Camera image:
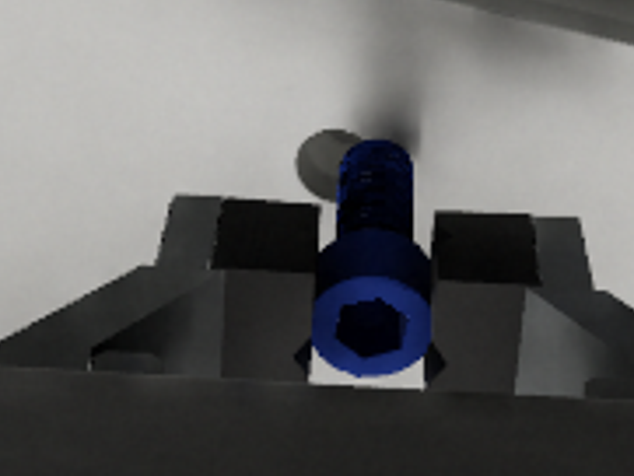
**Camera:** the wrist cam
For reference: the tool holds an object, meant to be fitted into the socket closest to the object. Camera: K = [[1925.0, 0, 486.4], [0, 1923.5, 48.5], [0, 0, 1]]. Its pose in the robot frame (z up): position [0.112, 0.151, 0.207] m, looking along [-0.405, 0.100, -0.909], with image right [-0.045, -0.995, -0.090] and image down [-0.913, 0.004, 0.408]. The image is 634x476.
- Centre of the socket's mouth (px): [336, 166]
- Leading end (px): [376, 166]
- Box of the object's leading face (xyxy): [339, 135, 413, 197]
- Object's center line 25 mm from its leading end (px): [371, 307]
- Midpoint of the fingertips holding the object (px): [373, 261]
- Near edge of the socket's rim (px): [347, 132]
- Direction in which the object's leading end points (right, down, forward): [-0.03, -0.50, 0.87]
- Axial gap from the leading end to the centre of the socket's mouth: 0.0025 m
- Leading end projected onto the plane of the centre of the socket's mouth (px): [379, 156]
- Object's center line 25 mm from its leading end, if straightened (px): [339, 285]
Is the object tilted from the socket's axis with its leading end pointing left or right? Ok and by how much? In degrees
Left, 8 degrees
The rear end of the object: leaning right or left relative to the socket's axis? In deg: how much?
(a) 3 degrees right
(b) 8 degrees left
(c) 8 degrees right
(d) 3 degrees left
c
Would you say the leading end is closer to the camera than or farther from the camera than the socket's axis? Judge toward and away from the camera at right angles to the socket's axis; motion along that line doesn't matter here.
Closer
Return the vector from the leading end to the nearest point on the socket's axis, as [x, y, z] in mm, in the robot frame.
[-1.3, 4.9, 0.0]
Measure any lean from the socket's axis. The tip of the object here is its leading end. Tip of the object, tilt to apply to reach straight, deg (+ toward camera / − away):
-3°
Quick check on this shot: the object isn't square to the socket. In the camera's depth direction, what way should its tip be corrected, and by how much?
Away from the camera, 3°
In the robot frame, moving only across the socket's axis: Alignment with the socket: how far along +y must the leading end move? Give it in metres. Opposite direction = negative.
0.0049
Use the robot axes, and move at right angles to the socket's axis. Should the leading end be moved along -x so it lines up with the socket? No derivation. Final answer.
Yes
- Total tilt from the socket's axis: 9 degrees
